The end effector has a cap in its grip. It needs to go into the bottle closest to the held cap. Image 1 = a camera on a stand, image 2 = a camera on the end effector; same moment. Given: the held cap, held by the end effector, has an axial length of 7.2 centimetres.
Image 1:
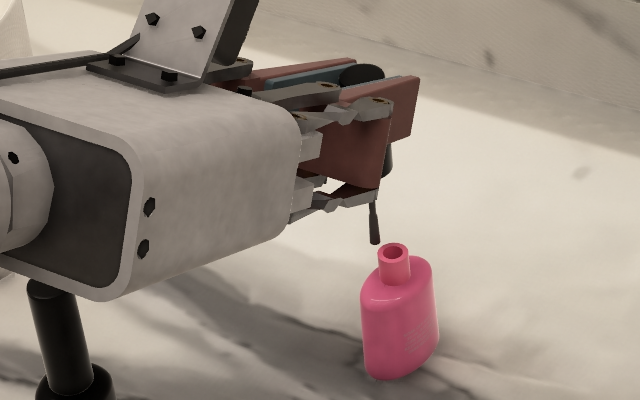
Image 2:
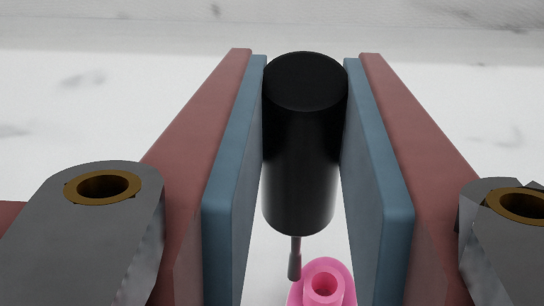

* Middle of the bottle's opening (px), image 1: (392, 252)
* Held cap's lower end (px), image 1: (375, 241)
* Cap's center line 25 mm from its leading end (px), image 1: (370, 186)
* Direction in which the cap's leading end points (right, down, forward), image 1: [0.08, 0.79, 0.61]
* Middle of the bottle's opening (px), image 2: (324, 284)
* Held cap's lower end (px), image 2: (294, 275)
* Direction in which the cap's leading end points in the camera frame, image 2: [0.01, 0.64, 0.77]
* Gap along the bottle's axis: 1 mm
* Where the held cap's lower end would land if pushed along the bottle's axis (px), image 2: (294, 276)
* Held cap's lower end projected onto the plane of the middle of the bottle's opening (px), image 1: (375, 243)
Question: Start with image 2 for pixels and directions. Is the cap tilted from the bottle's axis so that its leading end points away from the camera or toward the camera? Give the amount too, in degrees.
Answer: 1° toward
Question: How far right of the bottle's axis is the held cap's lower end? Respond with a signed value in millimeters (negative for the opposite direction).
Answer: -8
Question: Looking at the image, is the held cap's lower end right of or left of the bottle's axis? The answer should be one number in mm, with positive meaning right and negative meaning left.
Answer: -8
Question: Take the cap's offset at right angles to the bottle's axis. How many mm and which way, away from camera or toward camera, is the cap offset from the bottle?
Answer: 1 mm away from the camera.
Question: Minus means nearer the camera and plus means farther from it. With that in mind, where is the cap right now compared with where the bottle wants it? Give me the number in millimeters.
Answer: +1 mm
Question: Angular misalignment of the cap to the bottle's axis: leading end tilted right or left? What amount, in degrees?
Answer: 0°
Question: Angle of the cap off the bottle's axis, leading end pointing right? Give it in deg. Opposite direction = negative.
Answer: 0
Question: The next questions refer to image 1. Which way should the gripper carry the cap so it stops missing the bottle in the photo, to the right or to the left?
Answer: It should carry it to the right.
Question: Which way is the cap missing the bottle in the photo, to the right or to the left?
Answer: It's missing it to the left.
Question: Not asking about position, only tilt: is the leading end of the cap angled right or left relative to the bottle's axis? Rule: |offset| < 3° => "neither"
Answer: neither
